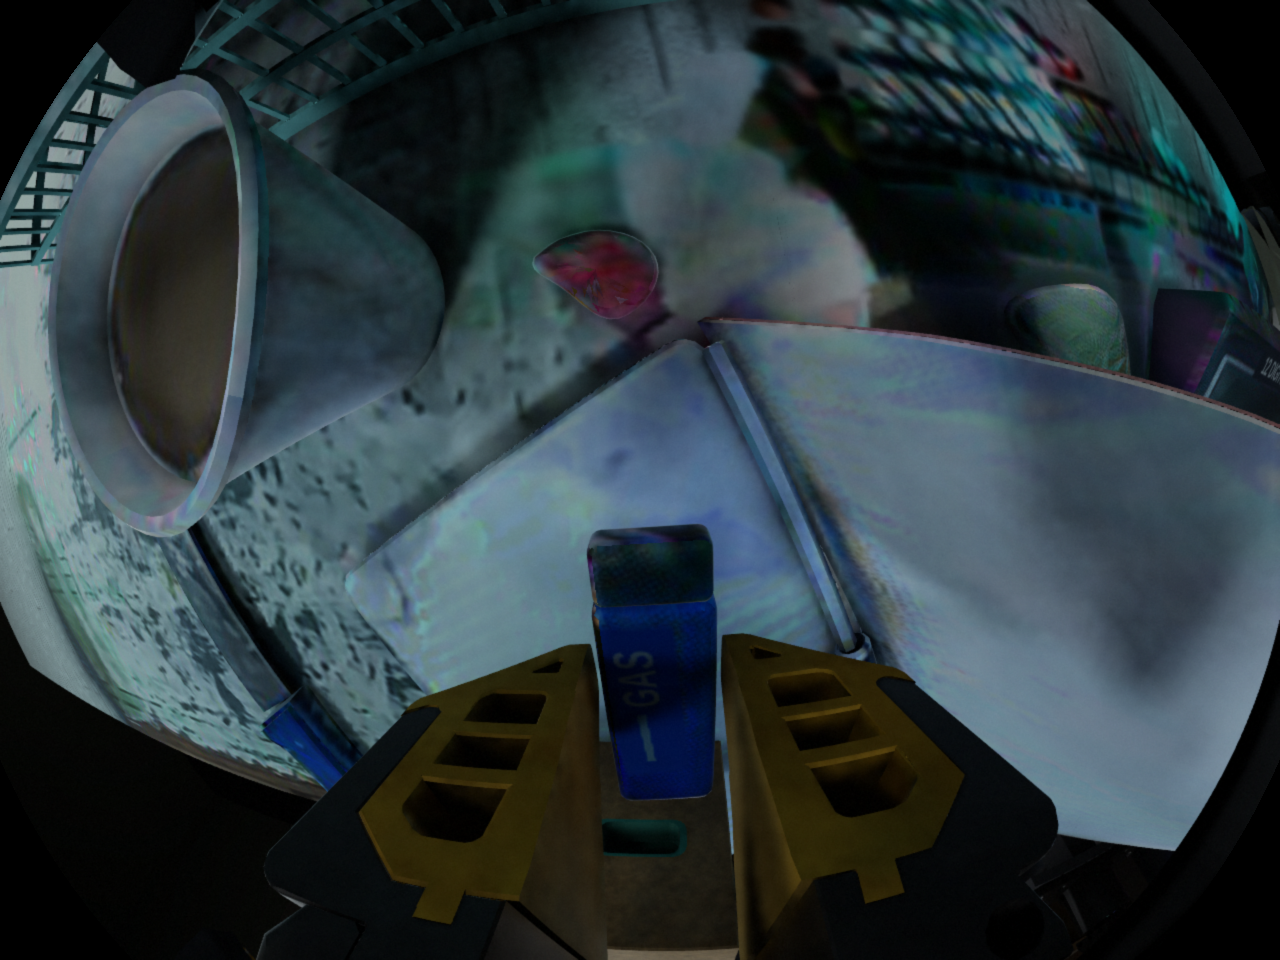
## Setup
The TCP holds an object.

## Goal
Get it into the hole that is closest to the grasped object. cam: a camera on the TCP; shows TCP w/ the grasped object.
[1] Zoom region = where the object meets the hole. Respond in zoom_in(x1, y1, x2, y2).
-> zoom_in(400, 400, 940, 940)
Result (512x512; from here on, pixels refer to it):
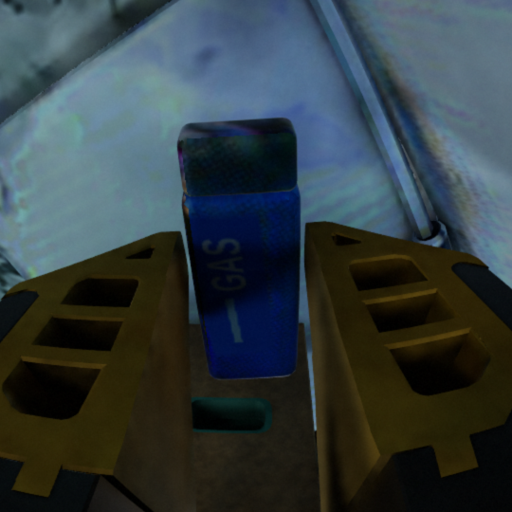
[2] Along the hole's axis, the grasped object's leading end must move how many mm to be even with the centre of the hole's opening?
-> 28 mm
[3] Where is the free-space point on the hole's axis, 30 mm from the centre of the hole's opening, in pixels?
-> [220, 357]
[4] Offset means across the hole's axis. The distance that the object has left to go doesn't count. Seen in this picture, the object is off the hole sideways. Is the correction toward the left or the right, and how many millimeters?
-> Toward the left, 8 mm
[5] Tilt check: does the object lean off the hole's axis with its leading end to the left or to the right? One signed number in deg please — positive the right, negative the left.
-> 1
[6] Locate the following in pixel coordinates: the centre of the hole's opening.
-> [226, 414]
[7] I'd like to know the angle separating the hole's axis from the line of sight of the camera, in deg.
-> 30
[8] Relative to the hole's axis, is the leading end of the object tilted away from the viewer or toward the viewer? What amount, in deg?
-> 0°
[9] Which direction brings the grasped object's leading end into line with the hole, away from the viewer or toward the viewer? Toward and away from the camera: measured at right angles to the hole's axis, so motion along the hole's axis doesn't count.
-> Away
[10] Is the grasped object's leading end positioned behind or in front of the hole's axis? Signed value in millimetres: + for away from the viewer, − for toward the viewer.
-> -2
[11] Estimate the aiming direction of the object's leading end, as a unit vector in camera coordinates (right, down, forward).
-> [0.07, 0.95, 0.29]
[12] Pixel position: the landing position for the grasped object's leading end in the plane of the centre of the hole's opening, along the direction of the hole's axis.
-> [253, 419]
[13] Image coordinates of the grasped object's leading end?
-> [252, 367]
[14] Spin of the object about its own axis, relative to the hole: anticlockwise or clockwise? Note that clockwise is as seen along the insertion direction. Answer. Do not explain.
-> Anticlockwise
